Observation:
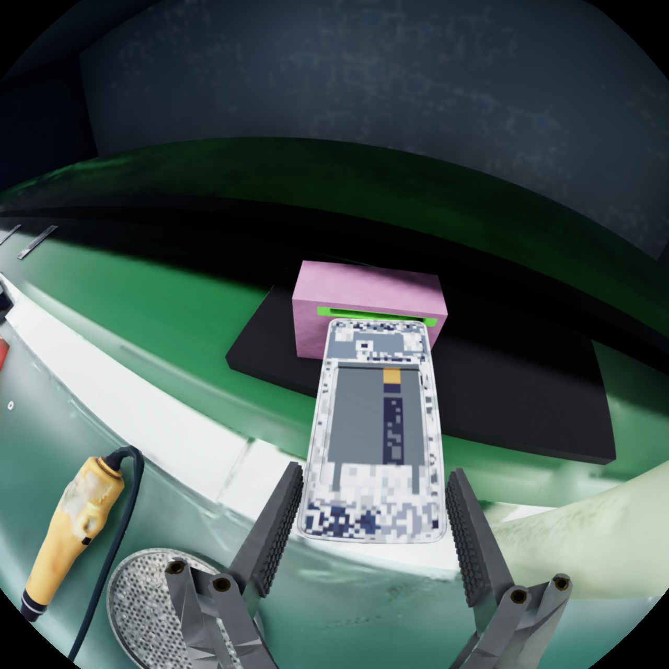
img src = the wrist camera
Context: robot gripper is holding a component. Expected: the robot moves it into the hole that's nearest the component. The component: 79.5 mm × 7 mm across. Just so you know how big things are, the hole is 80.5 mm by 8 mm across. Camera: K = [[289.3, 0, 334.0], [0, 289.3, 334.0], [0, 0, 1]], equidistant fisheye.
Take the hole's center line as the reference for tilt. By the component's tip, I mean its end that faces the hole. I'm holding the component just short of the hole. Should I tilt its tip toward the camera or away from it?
Toward the camera.
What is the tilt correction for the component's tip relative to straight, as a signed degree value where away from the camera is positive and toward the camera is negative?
-4.2°
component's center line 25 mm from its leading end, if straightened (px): (378, 345)
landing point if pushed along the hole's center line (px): (377, 319)
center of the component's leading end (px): (377, 322)
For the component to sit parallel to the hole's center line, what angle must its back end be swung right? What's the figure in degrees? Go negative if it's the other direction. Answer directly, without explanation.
0.2
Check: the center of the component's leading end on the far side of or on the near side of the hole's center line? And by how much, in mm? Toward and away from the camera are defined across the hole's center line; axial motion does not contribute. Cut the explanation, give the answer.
4 mm to the far side
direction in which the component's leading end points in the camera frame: [0.10, -0.71, 0.69]
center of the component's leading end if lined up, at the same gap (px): (378, 318)
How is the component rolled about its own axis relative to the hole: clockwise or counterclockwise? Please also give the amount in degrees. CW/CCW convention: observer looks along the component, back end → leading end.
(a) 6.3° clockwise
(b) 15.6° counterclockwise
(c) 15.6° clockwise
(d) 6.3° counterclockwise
d
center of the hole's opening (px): (378, 316)
